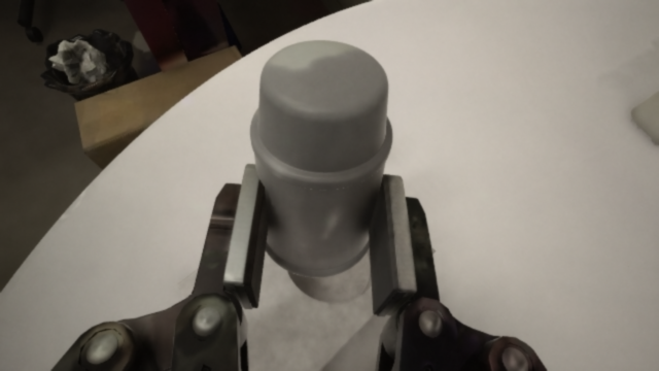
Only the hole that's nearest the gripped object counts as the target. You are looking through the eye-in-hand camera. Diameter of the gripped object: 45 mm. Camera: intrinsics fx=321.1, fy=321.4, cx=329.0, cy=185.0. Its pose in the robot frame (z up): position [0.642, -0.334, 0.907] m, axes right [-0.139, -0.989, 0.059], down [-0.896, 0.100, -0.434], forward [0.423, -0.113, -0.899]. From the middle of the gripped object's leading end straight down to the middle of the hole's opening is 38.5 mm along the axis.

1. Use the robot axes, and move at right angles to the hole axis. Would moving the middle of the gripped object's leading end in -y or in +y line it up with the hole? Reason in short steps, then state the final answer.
Move right ≈ 9.4 mm, along [-0.14, -0.99, 0.00]
Move down in the image ≈ 0.6 mm, along [-0.99, 0.14, 0.00]
y: 9.4 × -0.99 + 0.6 × 0.14 = -9.2 mm
Answer: -y

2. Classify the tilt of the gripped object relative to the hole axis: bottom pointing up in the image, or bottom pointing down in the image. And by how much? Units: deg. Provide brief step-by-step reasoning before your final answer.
Bottom at (316, 223)
50 mm back along its center line: (324, 131)
If it were straight, that would be at (321, 158)
The difference has a component of 29.1 px up in the image
At about 3.25 px/mm, that's 29.1 / 3.25 = 9.0 mm
Its top leans asin(9.0 / 50) = 10° that way, so its bottom points down in the image
Answer: Down, 10 degrees

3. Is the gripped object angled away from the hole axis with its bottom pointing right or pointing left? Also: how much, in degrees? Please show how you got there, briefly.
Bottom at (316, 223)
50 mm back along its center line: (324, 131)
If it were straight, that would be at (321, 158)
The difference has a component of 3.2 px right
At about 3.84 px/mm, that's 3.2 / 3.84 = 0.8 mm
Its top leans asin(0.8 / 50) = 1° that way, so its bottom points left
Answer: Left, 1 degree

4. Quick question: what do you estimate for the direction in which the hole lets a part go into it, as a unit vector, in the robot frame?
[0.00, 0.00, -1.00]
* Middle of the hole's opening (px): (333, 250)
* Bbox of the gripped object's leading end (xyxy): [258, 178, 373, 279]
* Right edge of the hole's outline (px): (382, 250)
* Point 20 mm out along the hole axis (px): (336, 238)
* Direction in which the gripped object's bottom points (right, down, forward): [-0.07, 0.59, 0.81]
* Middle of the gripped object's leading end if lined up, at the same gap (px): (340, 225)
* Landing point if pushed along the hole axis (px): (314, 248)
